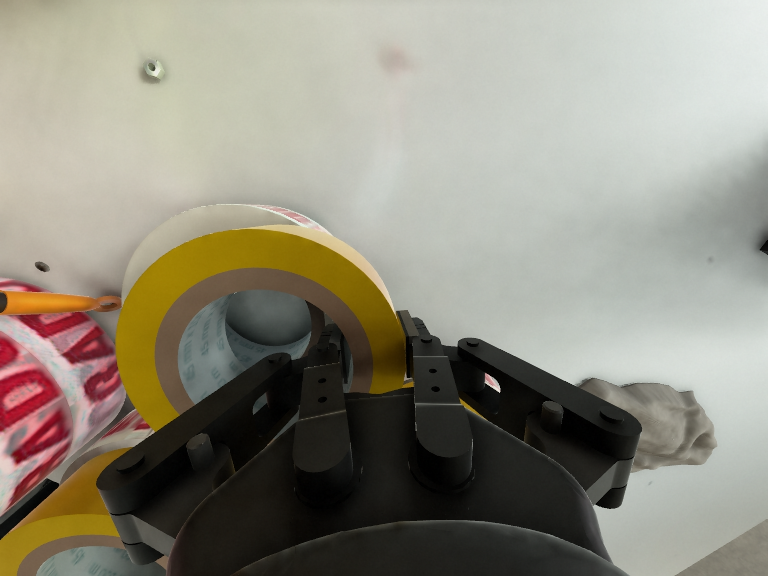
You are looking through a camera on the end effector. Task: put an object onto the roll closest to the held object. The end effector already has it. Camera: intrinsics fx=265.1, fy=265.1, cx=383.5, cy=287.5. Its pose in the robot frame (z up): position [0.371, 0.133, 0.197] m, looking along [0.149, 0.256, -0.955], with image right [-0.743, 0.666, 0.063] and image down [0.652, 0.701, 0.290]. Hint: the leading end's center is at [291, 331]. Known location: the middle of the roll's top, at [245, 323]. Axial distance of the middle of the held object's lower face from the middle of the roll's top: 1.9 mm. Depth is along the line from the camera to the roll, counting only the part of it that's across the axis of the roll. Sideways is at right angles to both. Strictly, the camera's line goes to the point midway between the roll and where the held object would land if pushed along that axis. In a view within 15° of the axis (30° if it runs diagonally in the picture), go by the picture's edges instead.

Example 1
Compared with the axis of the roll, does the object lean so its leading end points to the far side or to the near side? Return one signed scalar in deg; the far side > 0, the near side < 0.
1

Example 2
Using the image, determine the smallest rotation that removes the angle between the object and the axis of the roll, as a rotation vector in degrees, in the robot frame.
[0, 1, 0]

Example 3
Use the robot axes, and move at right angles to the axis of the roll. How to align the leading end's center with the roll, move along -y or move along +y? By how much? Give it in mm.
-y, 22.2 mm

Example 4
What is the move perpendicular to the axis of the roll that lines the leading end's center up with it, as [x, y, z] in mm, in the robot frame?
[17.1, -22.2, 0.0]

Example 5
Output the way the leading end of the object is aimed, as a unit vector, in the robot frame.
[0.02, 0.01, -1.00]

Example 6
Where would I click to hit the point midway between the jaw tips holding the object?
[373, 332]

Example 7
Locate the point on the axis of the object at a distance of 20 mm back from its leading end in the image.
[282, 347]

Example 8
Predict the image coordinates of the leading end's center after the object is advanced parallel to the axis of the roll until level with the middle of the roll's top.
[292, 330]
